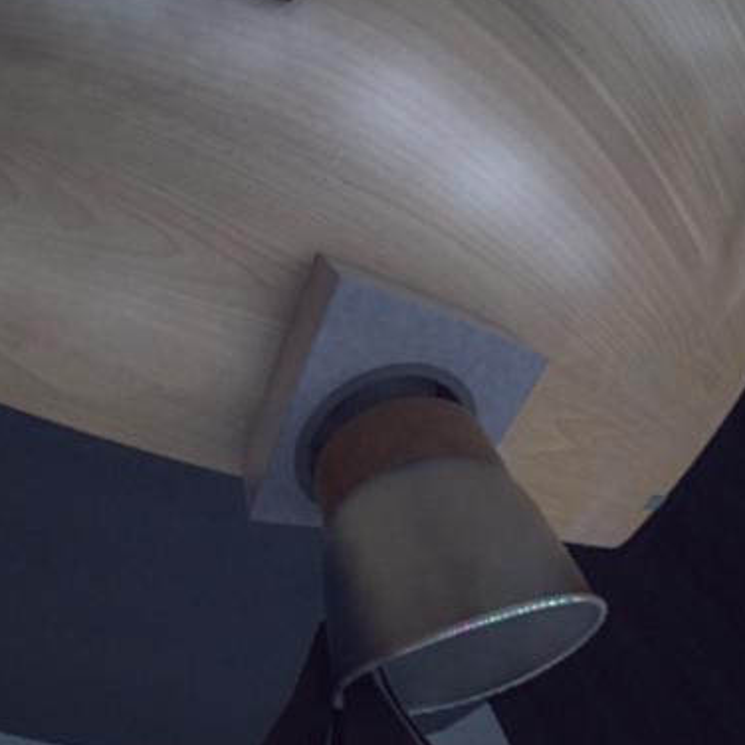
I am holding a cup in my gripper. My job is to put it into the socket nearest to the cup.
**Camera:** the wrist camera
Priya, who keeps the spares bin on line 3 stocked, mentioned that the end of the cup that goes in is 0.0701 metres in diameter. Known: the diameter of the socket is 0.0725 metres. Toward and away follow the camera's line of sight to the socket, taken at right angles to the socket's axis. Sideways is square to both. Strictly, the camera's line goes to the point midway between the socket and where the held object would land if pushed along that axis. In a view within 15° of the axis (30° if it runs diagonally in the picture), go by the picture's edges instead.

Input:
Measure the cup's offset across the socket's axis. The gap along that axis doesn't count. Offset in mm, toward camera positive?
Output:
5.8 mm

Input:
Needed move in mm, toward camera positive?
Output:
-5.8 mm

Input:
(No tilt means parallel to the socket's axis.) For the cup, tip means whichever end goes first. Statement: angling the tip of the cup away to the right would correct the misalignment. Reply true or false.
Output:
false

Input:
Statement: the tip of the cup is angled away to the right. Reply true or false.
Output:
true

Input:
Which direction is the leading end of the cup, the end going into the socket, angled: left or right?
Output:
right
